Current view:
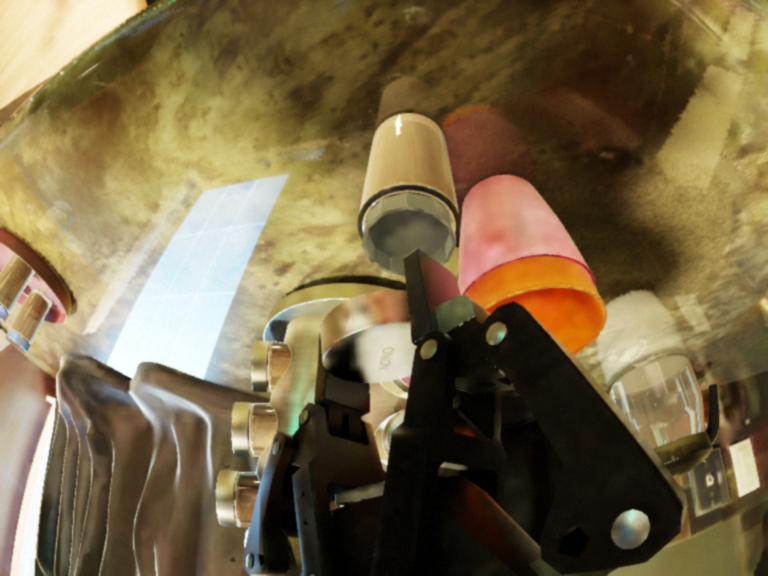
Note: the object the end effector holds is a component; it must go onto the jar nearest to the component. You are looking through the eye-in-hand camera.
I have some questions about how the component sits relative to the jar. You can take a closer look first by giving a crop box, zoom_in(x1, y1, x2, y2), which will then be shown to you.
zoom_in(260, 160, 550, 450)
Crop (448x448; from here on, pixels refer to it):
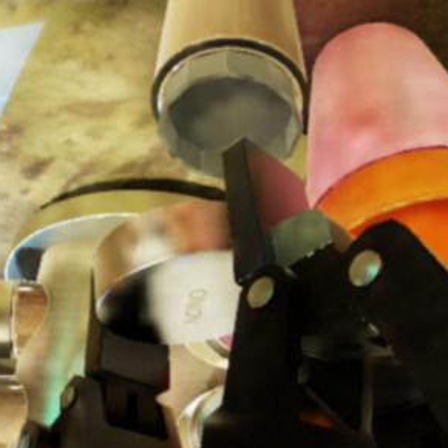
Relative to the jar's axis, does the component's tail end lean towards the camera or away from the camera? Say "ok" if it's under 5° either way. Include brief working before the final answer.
Leading end at [186, 258]
10 mm back along its center line: [193, 295]
If it were straight, that would be at [183, 295]
The difference has a component of 0.6 px away from the camera
At about 2.2 px/mm, that's 0.6 / 2.2 = 0.3 mm
Its tail end leans asin(0.3 / 10) = 2° that way, so its leading end points towards the camera
Final answer: ok
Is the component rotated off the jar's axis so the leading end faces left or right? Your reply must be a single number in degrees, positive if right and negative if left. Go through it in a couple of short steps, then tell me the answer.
Leading end at [186, 258]
10 mm back along its center line: [193, 295]
If it were straight, that would be at [183, 295]
The difference has a component of 9.6 px right
At about 4.47 px/mm, that's 9.6 / 4.47 = 2.1 mm
Its tail end leans asin(2.1 / 10) = 12° that way, so its leading end points left
Final answer: -12
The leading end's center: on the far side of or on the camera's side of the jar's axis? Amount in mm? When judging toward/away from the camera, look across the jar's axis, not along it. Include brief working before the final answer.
Leading end at [186, 258], jar at [229, 130]
Gap along the axis ≈ 32.0 mm
Pushed straight on, it lands at [193, 160]
Its miss has a component of 31.1 px away from the camera
Scale that way ≈ 2.71 px/mm
Offset = 31.1 / 2.71 = 11.5 mm
Final answer: 11.5 mm to the far side
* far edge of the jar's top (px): [226, 179]
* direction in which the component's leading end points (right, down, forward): [-0.16, -0.77, 0.62]
